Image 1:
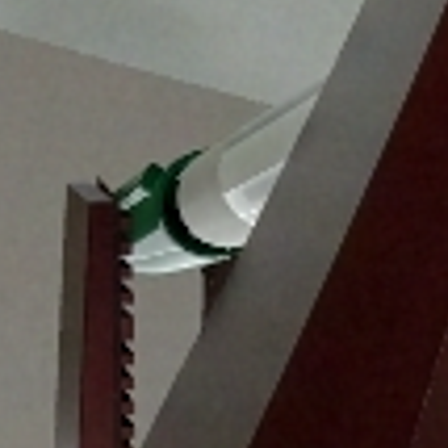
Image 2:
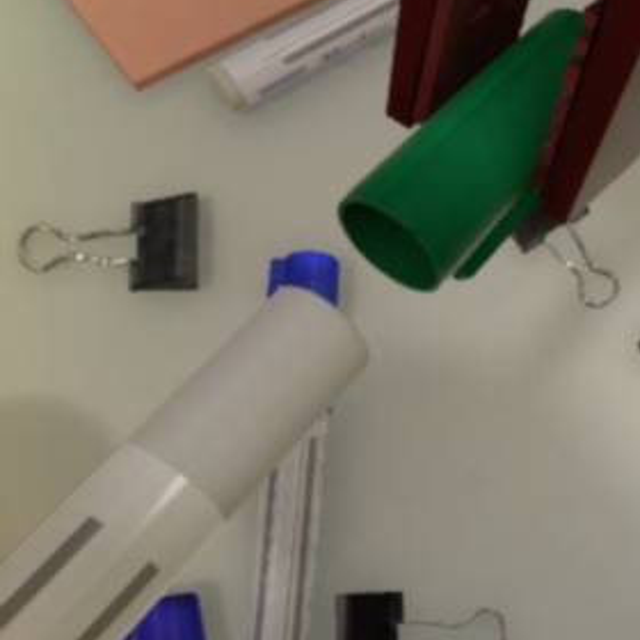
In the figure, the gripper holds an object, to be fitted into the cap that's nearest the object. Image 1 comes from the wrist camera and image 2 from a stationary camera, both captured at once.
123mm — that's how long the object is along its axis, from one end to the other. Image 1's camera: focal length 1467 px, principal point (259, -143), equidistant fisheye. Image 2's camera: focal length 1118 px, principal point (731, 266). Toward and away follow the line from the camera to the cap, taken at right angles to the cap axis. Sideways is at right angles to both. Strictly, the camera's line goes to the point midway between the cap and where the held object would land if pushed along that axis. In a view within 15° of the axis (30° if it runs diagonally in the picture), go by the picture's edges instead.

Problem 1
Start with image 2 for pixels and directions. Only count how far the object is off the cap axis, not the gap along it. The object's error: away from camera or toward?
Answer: Toward the camera.
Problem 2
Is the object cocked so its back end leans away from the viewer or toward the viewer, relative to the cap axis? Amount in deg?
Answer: 1° toward
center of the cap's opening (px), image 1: (212, 203)
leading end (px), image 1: (225, 198)
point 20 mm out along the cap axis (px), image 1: (250, 182)
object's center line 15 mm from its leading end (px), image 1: (254, 184)
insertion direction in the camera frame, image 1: [-0.27, 0.36, 0.89]
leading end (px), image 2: (326, 324)
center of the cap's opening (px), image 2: (389, 246)
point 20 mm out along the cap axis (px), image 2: (275, 363)
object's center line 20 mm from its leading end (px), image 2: (200, 456)
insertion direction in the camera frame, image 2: [0.48, -0.68, 0.56]
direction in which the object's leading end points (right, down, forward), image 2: [0.47, -0.67, 0.57]
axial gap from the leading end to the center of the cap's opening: 13.2 mm
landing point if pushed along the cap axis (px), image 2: (399, 248)
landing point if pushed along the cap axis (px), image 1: (201, 211)
